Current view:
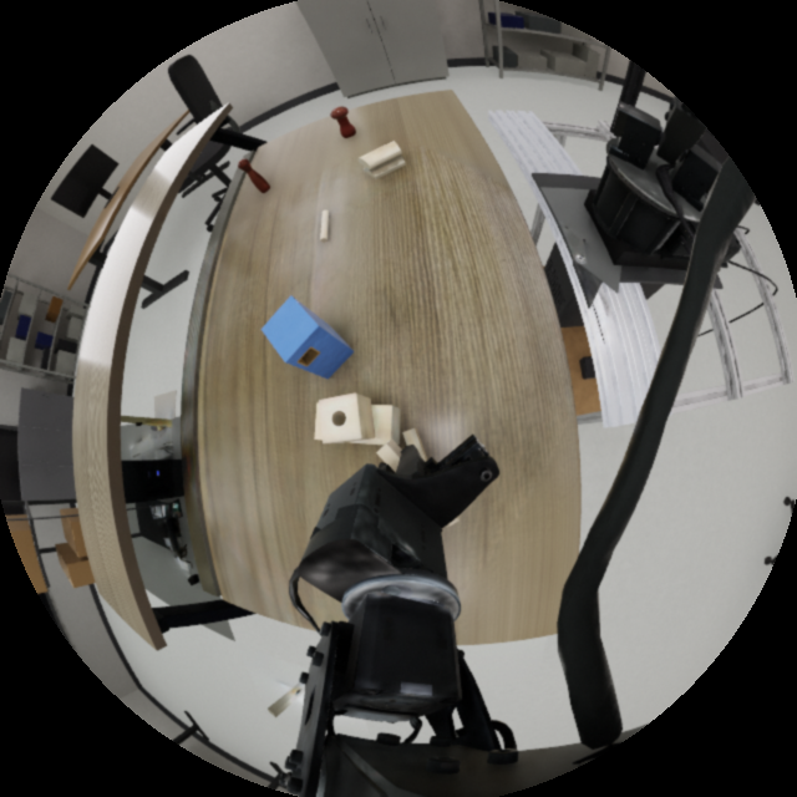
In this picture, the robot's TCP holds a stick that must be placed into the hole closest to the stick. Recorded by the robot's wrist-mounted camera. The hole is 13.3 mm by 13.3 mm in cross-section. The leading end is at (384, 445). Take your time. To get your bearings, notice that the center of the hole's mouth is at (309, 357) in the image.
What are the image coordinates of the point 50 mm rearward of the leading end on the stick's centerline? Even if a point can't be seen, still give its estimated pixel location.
(436, 501)
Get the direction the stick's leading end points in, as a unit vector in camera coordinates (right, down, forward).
[-0.67, -0.74, 0.04]
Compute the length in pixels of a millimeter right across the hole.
1.3
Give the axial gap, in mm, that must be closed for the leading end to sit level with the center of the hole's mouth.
88.6 mm
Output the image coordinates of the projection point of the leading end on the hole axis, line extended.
(385, 446)
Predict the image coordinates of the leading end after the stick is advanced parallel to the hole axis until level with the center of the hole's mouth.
(305, 353)
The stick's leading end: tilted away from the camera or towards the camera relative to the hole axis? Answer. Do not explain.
Towards
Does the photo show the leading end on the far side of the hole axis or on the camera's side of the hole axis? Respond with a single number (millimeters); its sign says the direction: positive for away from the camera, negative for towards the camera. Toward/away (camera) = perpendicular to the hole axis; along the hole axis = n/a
-7.1
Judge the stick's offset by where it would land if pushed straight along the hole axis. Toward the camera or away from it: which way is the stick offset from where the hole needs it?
Toward
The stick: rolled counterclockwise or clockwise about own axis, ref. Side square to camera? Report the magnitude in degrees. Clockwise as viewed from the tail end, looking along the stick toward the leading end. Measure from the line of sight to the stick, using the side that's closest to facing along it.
Can't tell exactly from this view: somewhere between 17 deg counterclockwise and 54 deg counterclockwise. I'd look again from closer, or from another side.
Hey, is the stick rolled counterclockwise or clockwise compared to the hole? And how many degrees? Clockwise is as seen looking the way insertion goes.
Can't tell exactly from this view: somewhere between 6 deg clockwise and 30 deg counterclockwise. I'd look again from closer, or from another side.
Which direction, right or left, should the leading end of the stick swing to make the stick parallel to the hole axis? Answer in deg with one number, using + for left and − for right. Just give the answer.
-1
